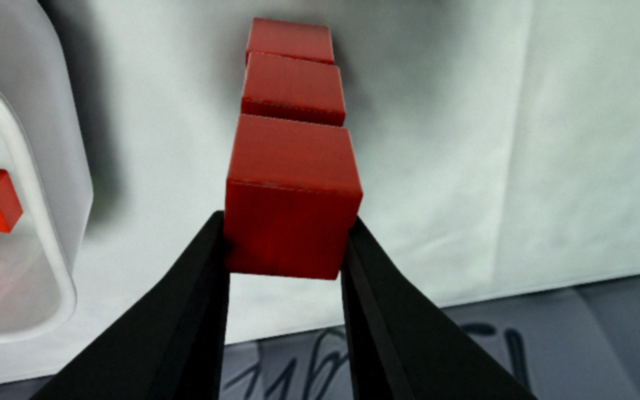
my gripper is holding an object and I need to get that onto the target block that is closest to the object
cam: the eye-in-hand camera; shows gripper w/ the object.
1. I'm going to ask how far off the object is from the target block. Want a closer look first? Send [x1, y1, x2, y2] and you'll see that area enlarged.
[160, 10, 390, 240]
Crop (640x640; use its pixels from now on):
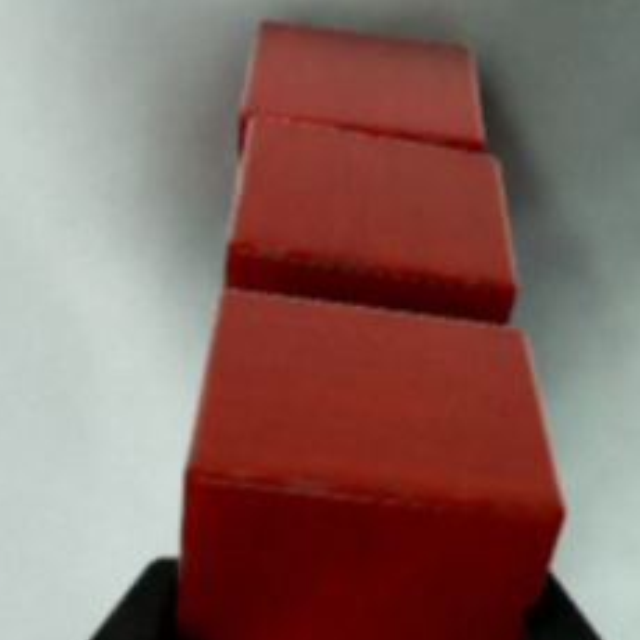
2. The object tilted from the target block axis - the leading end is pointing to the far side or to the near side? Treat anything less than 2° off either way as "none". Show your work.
If it were straight, the object would be seen about 39° from end-on
It's seen about 35° from end-on
Its tail end leans 39 - 35 = 4° to the near side, so its leading end points to the far side
So: Far side
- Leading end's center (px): (355, 432)
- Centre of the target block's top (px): (354, 383)
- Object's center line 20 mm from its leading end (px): (355, 551)
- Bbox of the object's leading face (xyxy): [201, 283, 528, 556]
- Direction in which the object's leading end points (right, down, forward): [-0.06, -0.63, 0.77]
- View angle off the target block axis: 37°
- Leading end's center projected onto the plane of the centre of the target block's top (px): (356, 383)
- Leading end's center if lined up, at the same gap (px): (353, 433)
